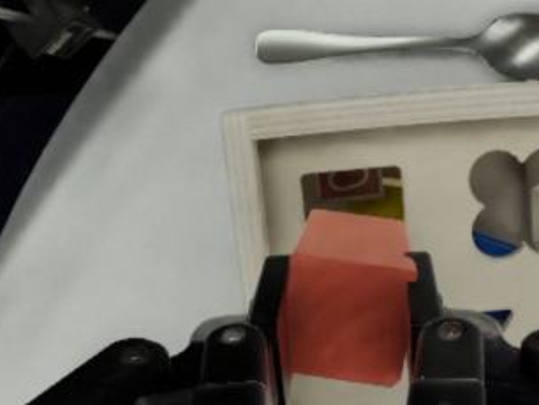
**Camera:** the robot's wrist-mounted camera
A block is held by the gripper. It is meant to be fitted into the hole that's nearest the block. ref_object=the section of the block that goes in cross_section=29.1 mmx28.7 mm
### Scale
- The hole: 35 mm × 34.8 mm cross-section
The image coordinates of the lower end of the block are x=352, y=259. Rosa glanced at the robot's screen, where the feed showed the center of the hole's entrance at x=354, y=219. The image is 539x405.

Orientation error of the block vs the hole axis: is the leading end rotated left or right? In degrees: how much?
right, 2°
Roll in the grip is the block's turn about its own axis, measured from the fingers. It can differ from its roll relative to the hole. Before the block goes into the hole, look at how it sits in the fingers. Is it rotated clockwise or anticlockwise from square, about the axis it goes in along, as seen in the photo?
It's rotated clockwise from square.
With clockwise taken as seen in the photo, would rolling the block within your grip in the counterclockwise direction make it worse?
No
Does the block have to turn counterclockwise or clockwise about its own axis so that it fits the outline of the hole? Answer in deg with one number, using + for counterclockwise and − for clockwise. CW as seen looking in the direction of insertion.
12
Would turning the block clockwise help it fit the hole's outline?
No.
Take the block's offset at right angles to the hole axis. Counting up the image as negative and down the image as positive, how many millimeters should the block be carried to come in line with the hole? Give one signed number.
-7.6 mm
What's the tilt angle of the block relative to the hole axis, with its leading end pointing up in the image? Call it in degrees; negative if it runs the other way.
0
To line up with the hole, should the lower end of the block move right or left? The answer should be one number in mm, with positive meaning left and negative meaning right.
-0.6
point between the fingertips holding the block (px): x=348, y=286
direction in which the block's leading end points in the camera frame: [0.10, -0.27, 0.96]
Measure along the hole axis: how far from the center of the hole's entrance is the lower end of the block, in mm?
Unclear from nearly end-on: about 9 to 34 mm. A look from the side would help.
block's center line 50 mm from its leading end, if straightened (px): x=352, y=308
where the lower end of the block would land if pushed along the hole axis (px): x=352, y=241
